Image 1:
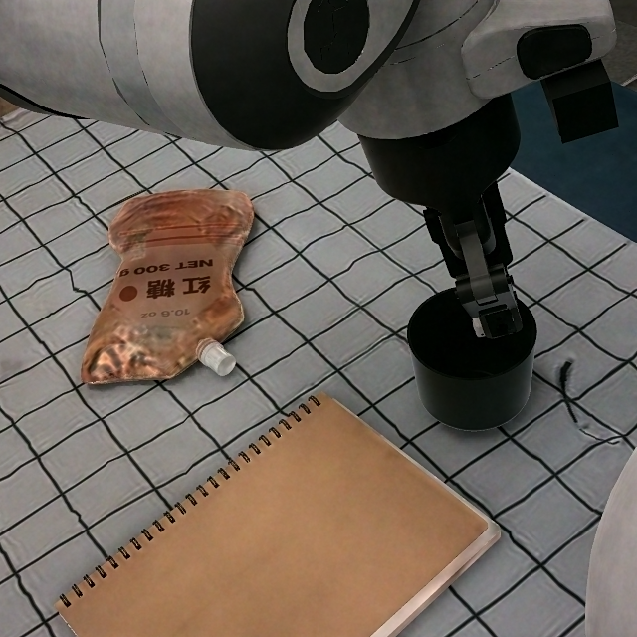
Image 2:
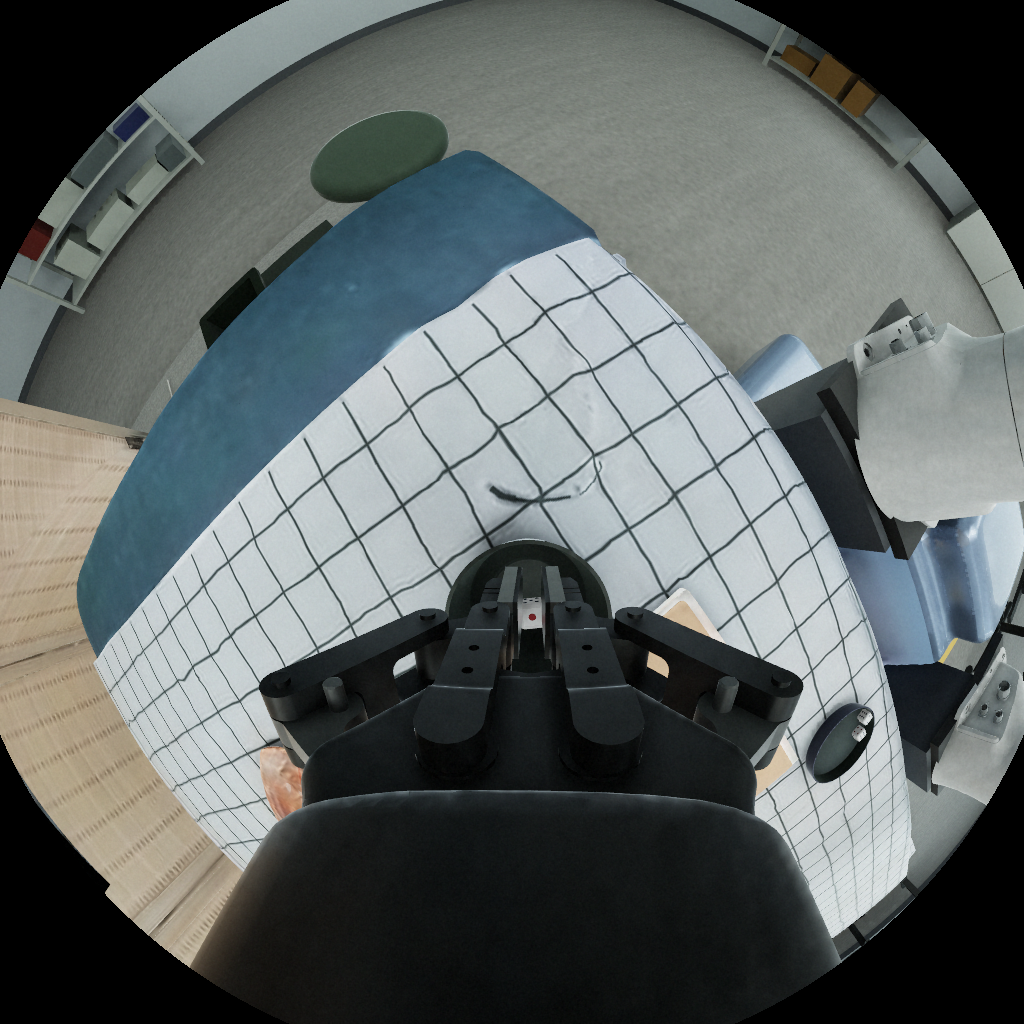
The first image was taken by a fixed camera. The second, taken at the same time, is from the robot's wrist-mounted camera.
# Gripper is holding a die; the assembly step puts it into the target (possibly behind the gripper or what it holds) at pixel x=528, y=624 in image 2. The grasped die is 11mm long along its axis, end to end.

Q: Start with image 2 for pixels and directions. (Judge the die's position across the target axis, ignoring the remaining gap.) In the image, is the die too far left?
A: No
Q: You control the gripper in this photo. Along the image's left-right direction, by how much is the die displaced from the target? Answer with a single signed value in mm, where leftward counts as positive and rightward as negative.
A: -2.1 mm
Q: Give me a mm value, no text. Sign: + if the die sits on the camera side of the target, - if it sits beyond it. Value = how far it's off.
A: 7.2
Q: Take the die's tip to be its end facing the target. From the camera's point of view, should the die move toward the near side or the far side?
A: Toward the far side.
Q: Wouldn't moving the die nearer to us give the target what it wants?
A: No
